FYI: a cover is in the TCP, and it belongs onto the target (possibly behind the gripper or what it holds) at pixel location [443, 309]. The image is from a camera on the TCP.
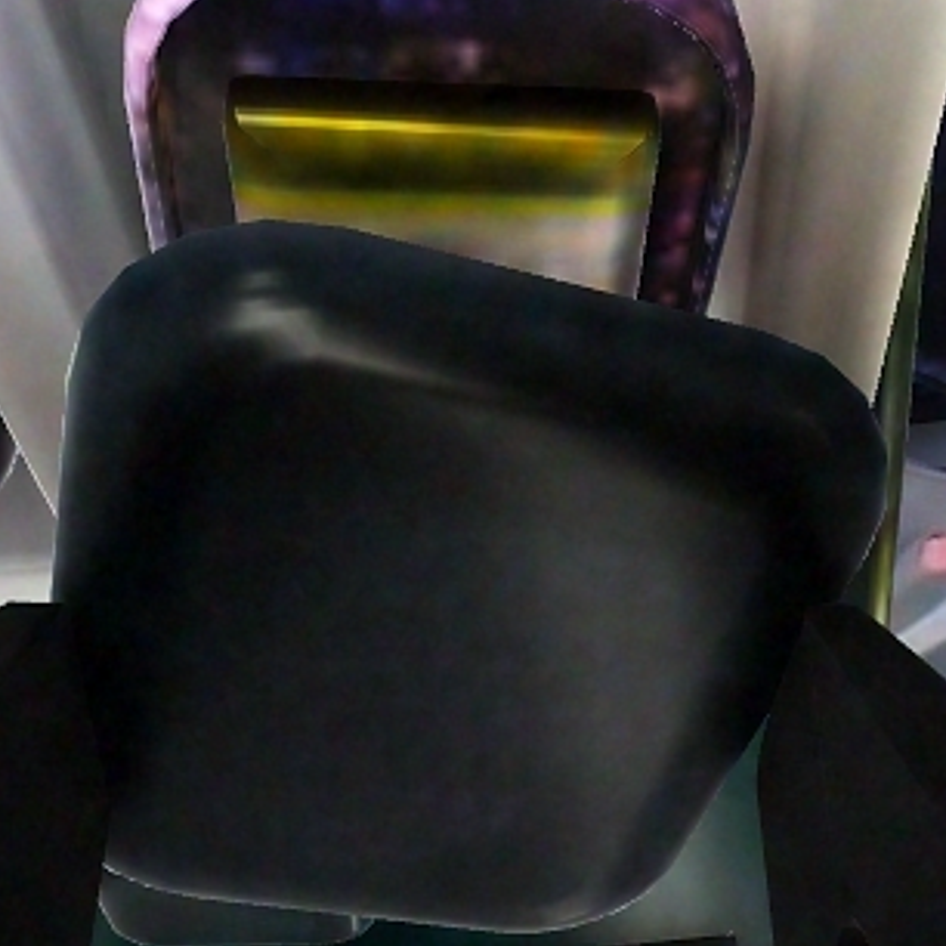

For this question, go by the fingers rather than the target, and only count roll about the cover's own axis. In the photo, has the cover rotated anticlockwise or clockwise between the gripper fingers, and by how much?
It has rotated 14° clockwise between the fingers.
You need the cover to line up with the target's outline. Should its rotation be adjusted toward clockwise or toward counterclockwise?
It should be adjusted toward counterclockwise.
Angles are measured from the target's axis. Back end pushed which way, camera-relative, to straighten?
Away from the camera.
